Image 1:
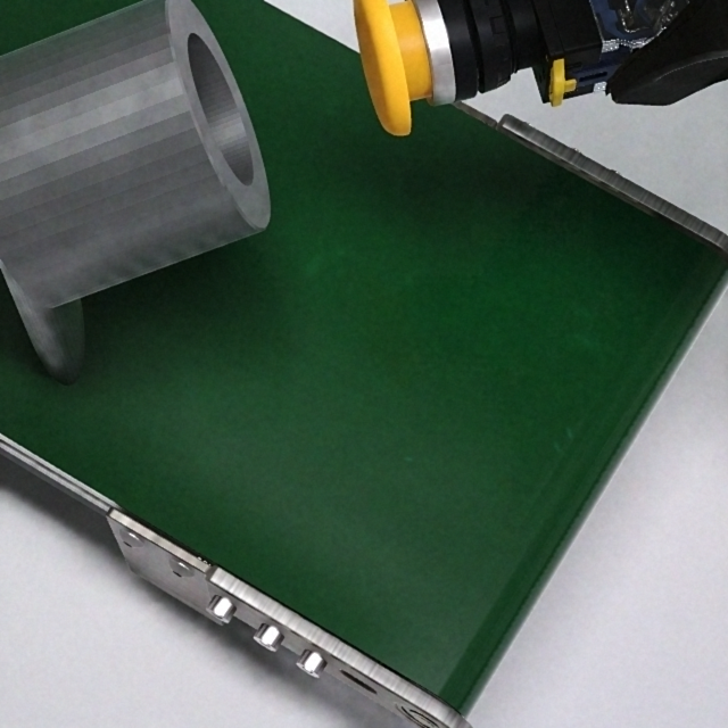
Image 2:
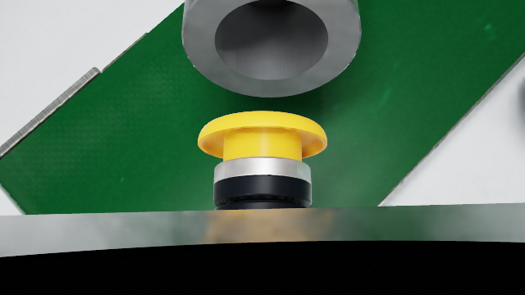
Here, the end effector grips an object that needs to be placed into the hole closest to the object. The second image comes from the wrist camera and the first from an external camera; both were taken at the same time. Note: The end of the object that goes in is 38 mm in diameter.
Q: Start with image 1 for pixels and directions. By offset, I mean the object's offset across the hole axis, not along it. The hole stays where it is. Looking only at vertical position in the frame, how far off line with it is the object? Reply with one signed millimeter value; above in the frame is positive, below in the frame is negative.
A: -1 mm
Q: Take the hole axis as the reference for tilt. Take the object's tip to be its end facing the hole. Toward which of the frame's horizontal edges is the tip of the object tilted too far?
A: Toward the top edge
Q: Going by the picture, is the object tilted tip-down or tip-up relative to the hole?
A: tip-up
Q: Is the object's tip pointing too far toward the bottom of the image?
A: No
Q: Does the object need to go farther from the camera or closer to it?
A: Farther from the camera, by 4 mm.
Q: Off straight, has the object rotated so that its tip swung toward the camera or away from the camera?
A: Toward the camera
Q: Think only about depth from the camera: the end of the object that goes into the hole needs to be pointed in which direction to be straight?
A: Away from the camera
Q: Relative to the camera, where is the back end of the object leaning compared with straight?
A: Away from the camera
